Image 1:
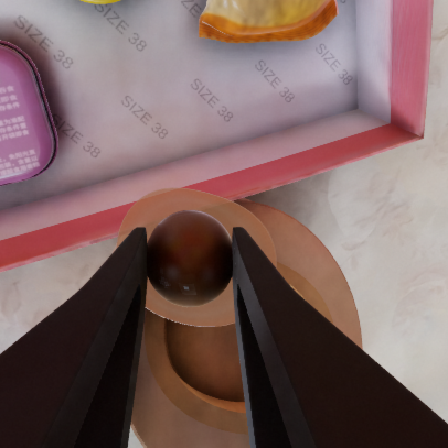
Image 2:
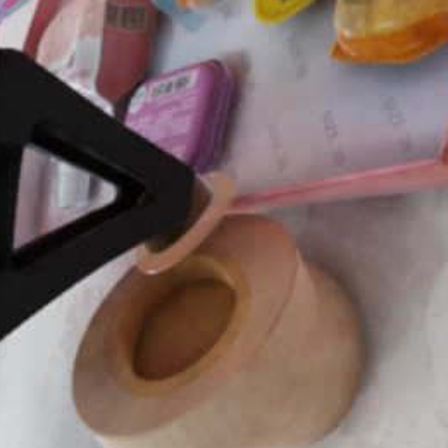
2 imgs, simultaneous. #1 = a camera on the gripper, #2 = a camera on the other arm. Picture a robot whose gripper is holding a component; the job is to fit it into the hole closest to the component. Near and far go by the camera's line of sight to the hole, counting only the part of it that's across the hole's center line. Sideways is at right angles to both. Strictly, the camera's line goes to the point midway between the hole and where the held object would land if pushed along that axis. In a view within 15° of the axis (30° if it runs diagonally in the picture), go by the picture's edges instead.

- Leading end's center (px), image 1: (195, 251)
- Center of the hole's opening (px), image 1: (244, 330)
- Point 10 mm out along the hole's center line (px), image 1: (255, 335)
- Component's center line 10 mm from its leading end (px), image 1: (195, 253)
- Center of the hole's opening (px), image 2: (175, 313)
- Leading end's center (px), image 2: (186, 220)
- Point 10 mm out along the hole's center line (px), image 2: (161, 290)
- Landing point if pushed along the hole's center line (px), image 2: (198, 243)
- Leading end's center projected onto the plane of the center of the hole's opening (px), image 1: (189, 252)
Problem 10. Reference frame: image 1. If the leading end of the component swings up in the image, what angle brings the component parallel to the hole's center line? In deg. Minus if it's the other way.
-6
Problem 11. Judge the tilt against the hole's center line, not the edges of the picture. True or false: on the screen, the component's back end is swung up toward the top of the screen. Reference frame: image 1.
False
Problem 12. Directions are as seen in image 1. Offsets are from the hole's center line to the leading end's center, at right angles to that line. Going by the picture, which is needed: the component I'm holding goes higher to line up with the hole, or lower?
lower
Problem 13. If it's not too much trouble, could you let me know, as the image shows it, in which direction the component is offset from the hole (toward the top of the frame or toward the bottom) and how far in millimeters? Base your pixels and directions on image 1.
Toward the top of the frame, 23 mm
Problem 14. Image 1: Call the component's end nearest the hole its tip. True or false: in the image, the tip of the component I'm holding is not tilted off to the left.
True
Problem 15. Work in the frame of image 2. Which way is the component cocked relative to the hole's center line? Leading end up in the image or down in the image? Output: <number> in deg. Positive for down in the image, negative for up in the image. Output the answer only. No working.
-9
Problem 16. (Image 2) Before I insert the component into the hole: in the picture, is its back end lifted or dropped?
Dropped
